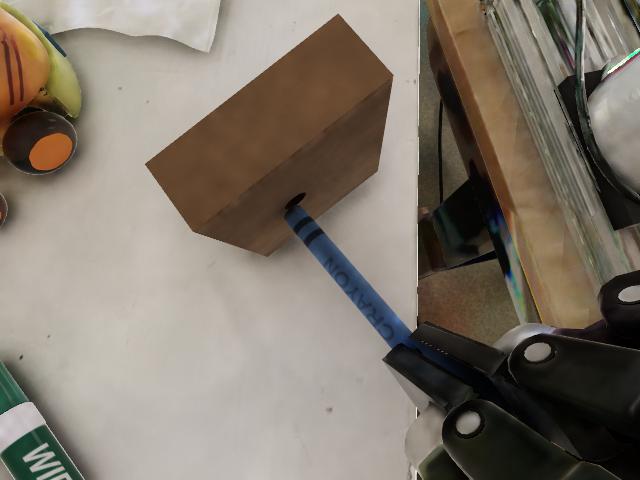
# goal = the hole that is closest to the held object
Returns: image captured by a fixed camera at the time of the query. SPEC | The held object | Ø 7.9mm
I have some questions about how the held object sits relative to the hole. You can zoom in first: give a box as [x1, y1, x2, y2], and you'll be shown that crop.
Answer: [230, 190, 350, 310]
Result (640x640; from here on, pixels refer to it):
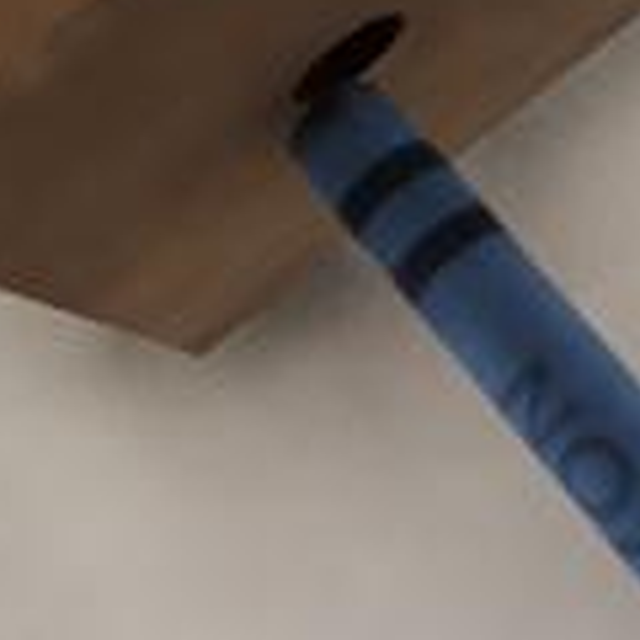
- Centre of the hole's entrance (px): [349, 59]
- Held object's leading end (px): [329, 117]
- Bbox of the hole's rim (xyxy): [292, 13, 405, 104]
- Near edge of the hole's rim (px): [337, 42]
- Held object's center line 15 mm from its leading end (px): [470, 282]
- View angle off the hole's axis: 74.1°
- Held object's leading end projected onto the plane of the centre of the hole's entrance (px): [307, 89]
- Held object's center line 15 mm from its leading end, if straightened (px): [468, 297]
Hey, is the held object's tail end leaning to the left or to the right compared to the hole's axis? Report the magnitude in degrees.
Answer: Right, 2.7°
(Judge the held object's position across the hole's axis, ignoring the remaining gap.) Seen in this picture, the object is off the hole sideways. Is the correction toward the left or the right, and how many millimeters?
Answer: Toward the right, 3.4 mm
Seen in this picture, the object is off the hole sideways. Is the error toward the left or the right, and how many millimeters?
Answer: Toward the left, 3.4 mm
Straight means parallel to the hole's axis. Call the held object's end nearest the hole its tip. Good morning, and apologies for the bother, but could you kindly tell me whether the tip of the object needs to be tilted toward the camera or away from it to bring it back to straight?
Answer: Toward
